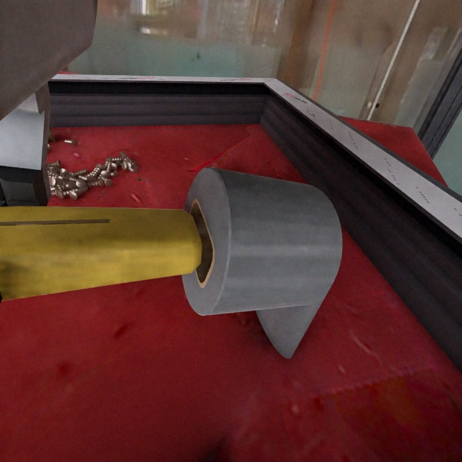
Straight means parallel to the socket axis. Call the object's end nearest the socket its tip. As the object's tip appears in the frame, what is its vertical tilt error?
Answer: Tip tilted up

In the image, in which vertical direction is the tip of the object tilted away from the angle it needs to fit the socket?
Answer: Up

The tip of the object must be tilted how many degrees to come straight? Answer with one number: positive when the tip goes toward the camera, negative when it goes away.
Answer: -9°

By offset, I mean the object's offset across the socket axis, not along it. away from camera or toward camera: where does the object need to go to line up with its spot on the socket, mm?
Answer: away from camera, 2.5 mm

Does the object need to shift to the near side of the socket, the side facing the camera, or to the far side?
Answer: far
